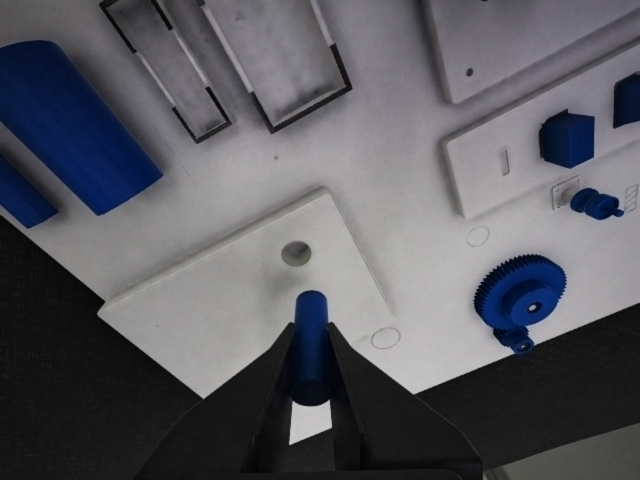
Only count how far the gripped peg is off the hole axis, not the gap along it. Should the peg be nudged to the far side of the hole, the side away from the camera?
No
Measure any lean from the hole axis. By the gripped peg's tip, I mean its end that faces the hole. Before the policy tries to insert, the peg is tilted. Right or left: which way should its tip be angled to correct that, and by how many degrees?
Left, 5 degrees
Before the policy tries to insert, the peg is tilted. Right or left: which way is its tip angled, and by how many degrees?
Right, 5 degrees
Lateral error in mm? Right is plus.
5.0 mm
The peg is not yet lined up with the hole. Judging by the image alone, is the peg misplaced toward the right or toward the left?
Toward the right
